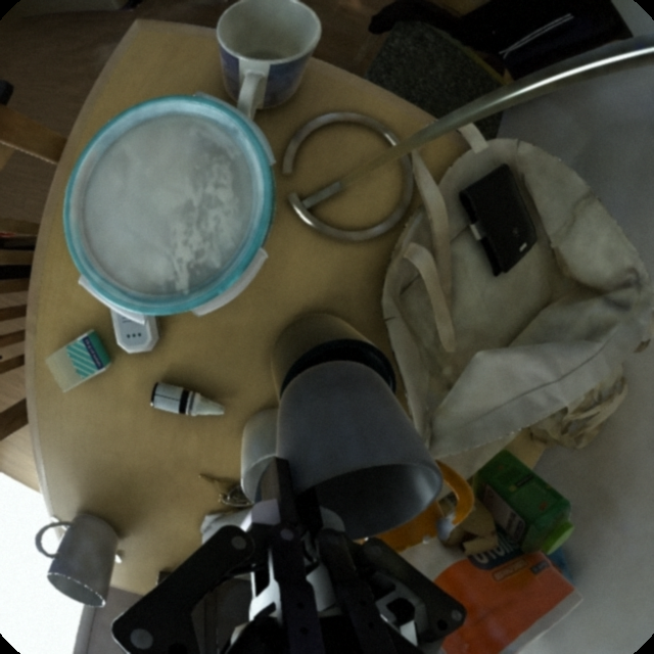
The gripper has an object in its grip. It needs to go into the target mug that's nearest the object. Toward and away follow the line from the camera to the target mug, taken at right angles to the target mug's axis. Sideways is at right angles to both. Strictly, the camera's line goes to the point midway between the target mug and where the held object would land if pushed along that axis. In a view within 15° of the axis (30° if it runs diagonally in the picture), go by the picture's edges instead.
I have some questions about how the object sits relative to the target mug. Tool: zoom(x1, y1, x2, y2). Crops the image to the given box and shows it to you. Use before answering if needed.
zoom(180, 300, 450, 570)
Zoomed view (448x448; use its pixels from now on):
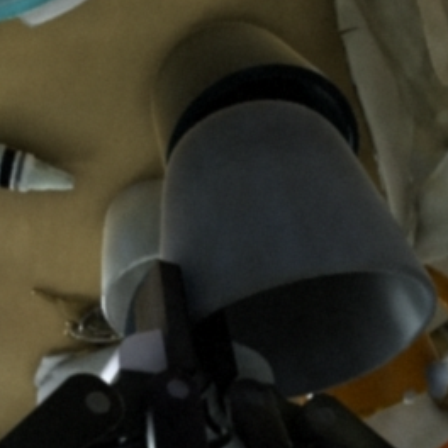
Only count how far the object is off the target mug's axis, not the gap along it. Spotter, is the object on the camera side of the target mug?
Yes
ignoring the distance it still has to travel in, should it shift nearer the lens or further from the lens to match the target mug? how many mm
further from the lens, 12 mm
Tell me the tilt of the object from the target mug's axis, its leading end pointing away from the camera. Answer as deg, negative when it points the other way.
-11
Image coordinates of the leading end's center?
[256, 171]
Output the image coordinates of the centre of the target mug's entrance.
[268, 162]
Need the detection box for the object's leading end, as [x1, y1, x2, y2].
[166, 99, 341, 230]
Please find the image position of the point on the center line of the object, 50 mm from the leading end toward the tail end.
[282, 266]
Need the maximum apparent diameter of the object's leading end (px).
178 px
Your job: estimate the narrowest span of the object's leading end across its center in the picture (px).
127 px
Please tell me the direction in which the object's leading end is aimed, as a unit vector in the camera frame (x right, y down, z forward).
[-0.17, -0.48, 0.86]
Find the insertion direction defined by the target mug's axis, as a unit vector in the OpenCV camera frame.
[-0.24, -0.25, 0.94]
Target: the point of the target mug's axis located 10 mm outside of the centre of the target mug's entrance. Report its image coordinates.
[275, 173]
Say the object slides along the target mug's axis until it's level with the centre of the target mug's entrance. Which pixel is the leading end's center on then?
[244, 150]
